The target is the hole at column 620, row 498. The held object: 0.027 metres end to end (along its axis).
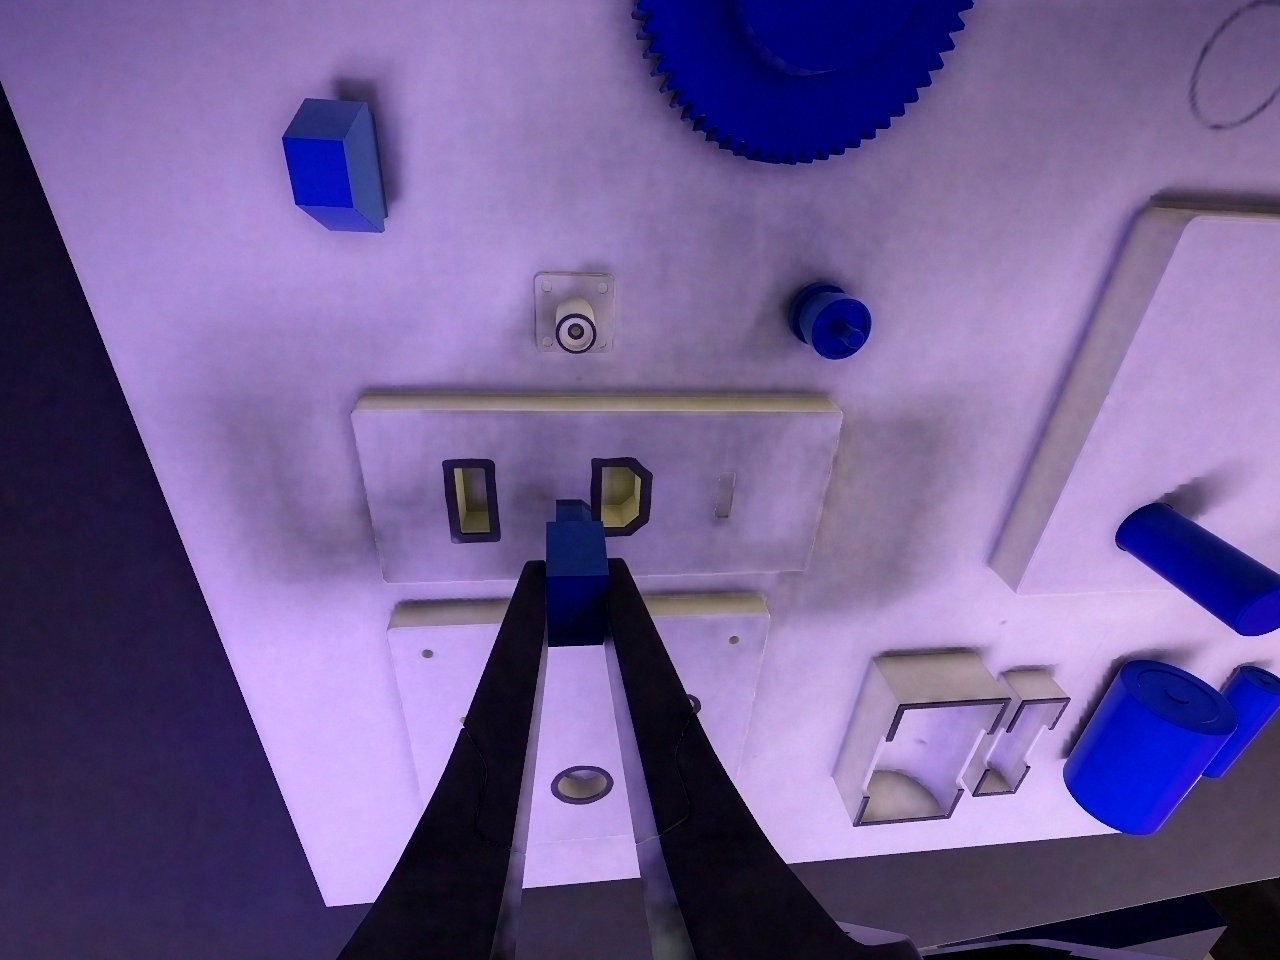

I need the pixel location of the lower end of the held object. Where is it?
(572, 526)
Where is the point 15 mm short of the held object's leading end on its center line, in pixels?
(574, 571)
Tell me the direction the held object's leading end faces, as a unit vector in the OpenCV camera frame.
[-0.12, -0.59, 0.80]
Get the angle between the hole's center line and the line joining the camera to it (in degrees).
32
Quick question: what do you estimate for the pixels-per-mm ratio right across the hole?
3.9
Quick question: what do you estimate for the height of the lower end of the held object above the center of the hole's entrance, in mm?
11.7
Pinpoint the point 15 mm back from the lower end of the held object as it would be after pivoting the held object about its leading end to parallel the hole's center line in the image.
(573, 566)
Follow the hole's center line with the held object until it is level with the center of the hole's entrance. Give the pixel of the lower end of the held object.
(571, 500)
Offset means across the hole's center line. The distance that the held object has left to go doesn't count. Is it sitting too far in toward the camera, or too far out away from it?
Too far in toward the camera
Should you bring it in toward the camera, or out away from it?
Out away from it
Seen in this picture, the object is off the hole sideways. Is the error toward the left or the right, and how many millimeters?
Toward the left, 12.4 mm
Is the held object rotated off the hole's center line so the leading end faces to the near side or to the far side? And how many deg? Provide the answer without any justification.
6 degrees to the near side
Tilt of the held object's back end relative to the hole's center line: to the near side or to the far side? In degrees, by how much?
6 degrees to the far side
